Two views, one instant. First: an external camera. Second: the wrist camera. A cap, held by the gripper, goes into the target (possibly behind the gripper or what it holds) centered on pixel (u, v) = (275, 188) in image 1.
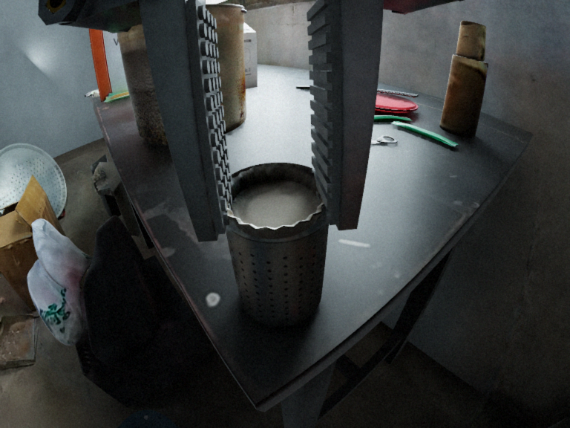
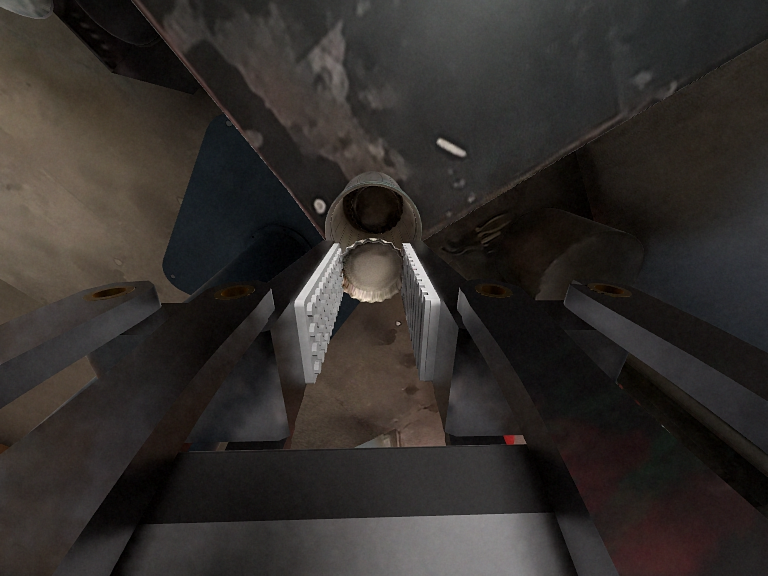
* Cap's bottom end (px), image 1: (275, 208)
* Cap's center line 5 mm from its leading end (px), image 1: (274, 194)
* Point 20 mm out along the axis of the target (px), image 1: (272, 128)
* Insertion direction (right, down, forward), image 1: [0.02, 0.81, 0.59]
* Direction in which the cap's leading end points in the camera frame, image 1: [0.03, 0.75, 0.66]
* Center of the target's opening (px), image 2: (373, 234)
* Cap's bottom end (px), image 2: (372, 266)
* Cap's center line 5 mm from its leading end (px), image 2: (372, 272)
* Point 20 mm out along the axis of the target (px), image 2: (374, 253)
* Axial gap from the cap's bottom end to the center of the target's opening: 1.3 mm
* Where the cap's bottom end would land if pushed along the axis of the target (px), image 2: (372, 264)
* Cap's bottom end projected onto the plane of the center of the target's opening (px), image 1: (275, 212)

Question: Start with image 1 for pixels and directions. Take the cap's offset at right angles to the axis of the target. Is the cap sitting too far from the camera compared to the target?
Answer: No

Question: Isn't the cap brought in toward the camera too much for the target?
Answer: Yes

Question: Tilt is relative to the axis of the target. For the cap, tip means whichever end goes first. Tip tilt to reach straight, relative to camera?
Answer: 5° toward the camera.

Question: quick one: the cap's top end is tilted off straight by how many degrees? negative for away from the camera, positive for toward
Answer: +5°

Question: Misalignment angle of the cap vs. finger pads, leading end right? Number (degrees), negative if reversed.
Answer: 0

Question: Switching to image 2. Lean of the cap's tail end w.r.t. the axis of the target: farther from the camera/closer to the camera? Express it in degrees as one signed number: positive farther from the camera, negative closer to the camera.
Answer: 5

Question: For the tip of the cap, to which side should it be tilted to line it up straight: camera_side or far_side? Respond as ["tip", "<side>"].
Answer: ["tip", "far_side"]
